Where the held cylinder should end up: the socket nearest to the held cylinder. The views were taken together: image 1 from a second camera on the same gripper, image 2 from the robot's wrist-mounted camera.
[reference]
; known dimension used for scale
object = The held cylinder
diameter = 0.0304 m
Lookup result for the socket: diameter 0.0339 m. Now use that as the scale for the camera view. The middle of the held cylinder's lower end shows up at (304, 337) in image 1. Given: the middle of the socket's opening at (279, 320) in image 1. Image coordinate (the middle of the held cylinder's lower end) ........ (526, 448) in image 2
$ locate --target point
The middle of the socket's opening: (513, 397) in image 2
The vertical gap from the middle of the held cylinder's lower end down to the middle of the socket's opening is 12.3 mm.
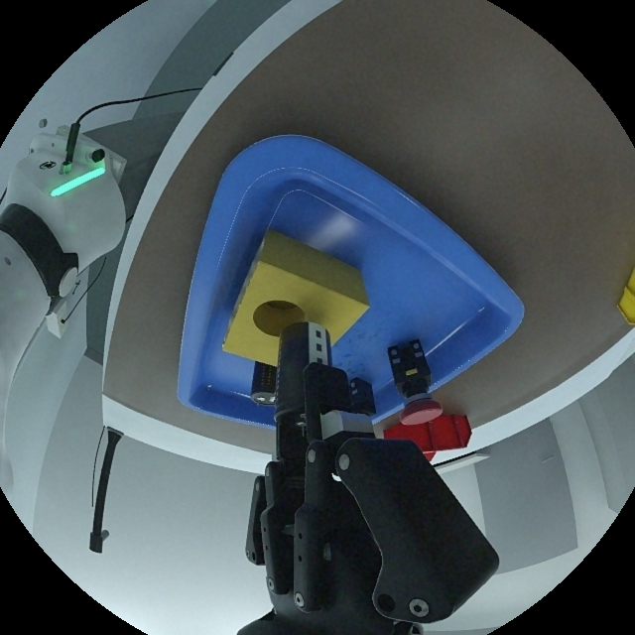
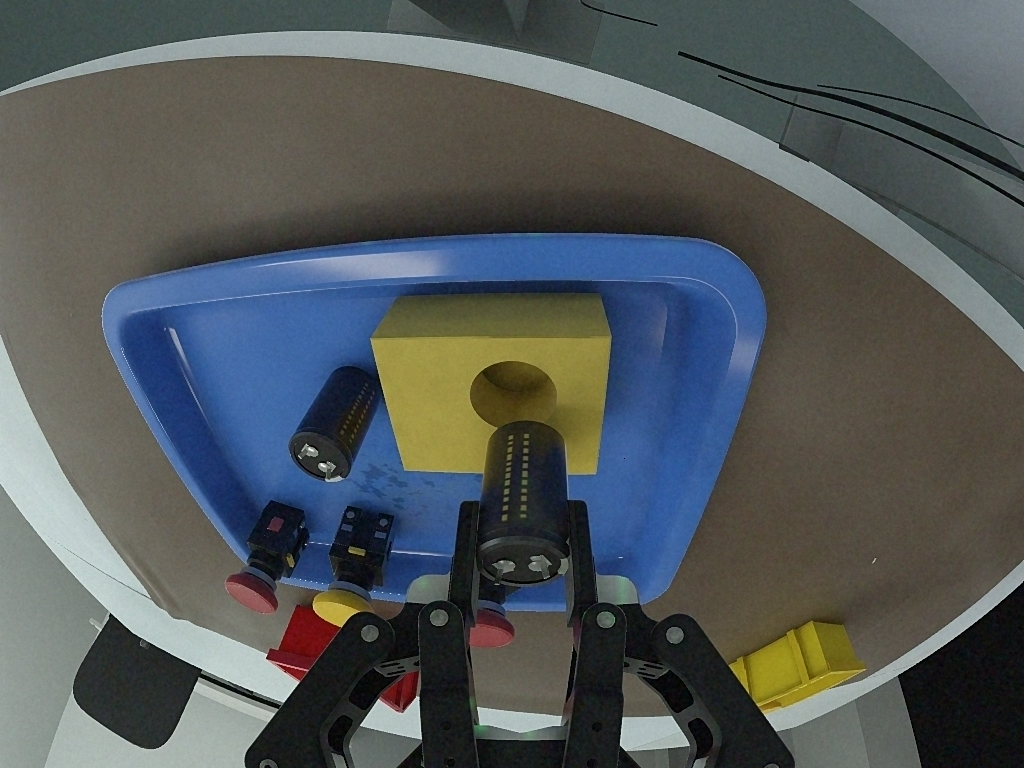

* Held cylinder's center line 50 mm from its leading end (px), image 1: (305, 417)
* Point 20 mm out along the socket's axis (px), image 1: (277, 345)
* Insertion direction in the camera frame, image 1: [-0.03, -0.73, 0.69]
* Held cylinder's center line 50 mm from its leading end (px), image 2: (522, 560)
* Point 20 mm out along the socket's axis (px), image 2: (510, 432)
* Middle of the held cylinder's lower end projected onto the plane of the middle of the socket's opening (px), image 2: (527, 427)
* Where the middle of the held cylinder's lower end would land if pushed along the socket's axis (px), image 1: (305, 322)
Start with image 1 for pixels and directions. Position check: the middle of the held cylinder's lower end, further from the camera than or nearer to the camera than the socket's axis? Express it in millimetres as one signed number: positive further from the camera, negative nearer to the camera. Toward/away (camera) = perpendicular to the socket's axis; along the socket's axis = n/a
1
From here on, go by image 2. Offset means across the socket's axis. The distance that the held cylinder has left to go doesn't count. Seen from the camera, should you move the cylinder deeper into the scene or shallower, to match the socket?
Shallower
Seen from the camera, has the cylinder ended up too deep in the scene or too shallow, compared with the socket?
Too deep
